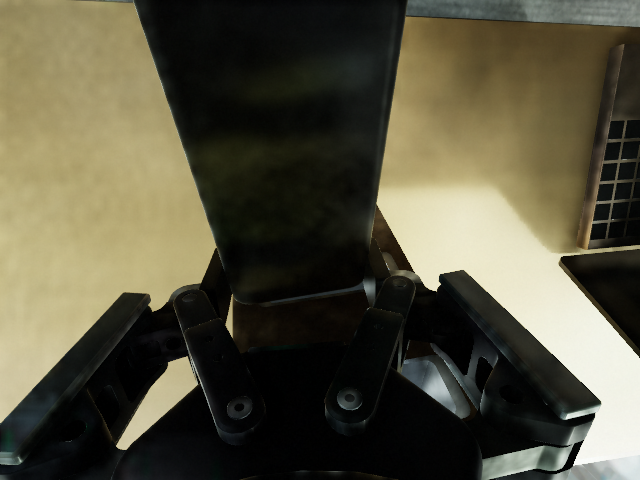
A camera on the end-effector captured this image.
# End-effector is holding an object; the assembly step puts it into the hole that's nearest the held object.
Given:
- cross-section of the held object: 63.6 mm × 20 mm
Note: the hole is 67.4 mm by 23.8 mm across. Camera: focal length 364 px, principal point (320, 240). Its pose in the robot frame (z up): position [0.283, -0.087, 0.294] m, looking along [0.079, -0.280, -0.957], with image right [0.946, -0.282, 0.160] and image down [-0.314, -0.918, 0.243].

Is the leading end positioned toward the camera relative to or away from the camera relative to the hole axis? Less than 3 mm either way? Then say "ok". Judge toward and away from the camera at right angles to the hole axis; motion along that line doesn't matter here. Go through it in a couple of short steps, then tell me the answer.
Leading end at (298, 281), hole at (328, 277)
Gap along the axis ≈ 6.8 mm
Pushed straight in, it lands at (299, 290)
Its miss has a component of 11.8 px toward the camera
Scale that way ≈ 1.38 px/mm
Offset = 11.8 / 1.38 = 8.6 mm
So: Toward
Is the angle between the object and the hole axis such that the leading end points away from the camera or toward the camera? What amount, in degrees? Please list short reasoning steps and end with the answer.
If it were straight, the object would be seen about 44° from end-on
It's seen about 31° from end-on
Its rear end leans 44 - 31 = 13° toward the camera, so its leading end points away from the camera
So: Away, 13°
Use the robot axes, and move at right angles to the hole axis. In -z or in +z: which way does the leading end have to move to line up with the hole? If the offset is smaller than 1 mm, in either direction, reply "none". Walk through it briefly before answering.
Move right ≈ 15.9 mm, along [0.96, -0.25, 0.13]
Move away from the camera ≈ 8.6 mm, along [0.22, 0.38, -0.90]
z: 15.9 × 0.13 + 8.6 × -0.9 = -5.7 mm
So: -z
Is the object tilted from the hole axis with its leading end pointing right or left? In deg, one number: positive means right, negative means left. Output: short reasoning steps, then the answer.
Leading end at (298, 281)
50 mm back along its center line: (292, 215)
If it were straight, that would be at (291, 197)
The difference has a component of 1.2 px right
At about 2.47 px/mm, that's 1.2 / 2.47 = 0.5 mm
Its rear end leans asin(0.5 / 50) = 1° that way, so its leading end points left
So: -1
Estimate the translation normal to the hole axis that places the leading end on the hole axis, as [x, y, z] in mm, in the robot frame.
[17.2, -0.7, -5.7]
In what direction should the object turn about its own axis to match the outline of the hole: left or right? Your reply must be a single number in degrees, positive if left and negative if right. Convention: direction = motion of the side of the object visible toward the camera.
-1
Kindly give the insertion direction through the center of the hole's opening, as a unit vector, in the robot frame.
[-0.17, -0.89, -0.41]
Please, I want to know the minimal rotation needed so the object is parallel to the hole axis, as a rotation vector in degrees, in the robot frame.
[-13, 3, -1]
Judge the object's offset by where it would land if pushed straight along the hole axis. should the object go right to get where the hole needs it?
yes
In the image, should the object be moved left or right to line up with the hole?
Right
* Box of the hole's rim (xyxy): [264, 254, 396, 303]
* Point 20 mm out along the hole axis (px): (328, 249)
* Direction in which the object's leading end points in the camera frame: [0.00, 0.61, 0.79]
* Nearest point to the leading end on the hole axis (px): (328, 268)
